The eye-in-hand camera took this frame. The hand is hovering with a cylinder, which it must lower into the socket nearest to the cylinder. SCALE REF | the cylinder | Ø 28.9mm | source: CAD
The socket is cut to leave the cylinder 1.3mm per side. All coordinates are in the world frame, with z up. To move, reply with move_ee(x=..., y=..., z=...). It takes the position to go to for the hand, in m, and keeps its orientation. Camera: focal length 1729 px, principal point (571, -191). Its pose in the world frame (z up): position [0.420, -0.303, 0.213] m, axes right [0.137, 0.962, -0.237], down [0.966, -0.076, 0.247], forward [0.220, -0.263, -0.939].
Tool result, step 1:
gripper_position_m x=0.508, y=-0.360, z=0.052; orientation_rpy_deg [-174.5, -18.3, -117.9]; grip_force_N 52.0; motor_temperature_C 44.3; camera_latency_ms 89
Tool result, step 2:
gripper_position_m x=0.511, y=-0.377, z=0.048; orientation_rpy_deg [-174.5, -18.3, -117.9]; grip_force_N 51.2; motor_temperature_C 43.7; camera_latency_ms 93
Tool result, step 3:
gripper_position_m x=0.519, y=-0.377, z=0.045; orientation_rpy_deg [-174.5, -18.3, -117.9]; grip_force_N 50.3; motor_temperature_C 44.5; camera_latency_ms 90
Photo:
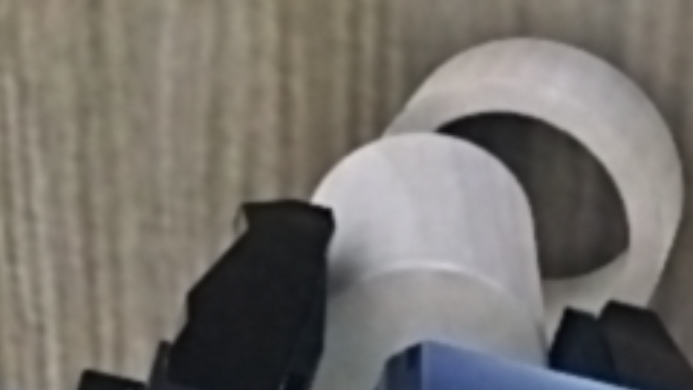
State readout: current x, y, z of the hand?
x=0.519, y=-0.377, z=0.045
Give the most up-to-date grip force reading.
50.3 N
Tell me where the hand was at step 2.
x=0.511, y=-0.377, z=0.048
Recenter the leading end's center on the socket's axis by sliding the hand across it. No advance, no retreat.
move_ee(x=0.523, y=-0.368, z=0.045)
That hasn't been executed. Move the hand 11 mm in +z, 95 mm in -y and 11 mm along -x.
move_ee(x=0.508, y=-0.472, z=0.056)
